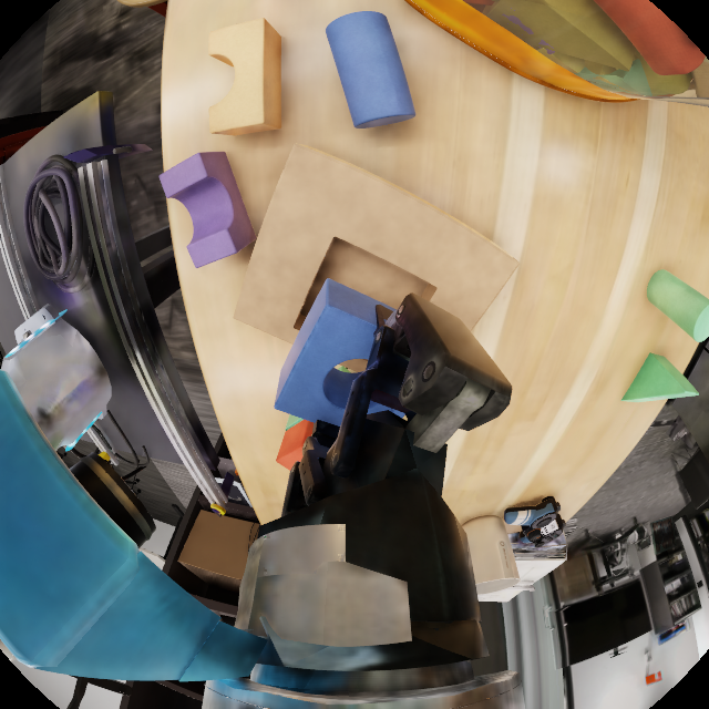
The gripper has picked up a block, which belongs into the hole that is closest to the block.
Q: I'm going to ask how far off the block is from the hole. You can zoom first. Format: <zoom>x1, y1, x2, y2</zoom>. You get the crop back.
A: <zoom>250, 210, 520, 480</zoom>
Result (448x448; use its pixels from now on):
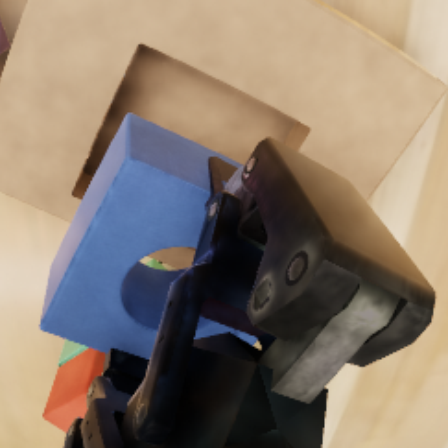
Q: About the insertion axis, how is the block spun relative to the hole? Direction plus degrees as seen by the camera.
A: CW 3°
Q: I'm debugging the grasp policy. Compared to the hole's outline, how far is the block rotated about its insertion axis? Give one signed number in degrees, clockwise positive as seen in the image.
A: 3°
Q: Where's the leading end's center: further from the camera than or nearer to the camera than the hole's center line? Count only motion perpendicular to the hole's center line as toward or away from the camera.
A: Further
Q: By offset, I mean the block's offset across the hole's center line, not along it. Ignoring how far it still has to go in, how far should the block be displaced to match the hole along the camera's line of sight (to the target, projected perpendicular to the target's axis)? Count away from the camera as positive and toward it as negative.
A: -18 mm
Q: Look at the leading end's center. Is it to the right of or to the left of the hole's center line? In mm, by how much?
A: Left, 1 mm
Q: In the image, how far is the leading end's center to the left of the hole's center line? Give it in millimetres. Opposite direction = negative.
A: 1
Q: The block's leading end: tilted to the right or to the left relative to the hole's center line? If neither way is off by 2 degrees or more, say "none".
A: Left
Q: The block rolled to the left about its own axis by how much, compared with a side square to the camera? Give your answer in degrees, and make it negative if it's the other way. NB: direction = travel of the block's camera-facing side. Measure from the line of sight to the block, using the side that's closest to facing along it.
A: -34
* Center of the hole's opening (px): (185, 162)
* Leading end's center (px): (172, 231)
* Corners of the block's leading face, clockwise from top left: (127, 109), (303, 193), (207, 323), (49, 267)
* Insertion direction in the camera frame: [0.08, -0.56, 0.82]
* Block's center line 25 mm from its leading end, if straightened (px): (167, 270)
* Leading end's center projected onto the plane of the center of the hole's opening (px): (177, 199)
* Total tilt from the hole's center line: 8 degrees
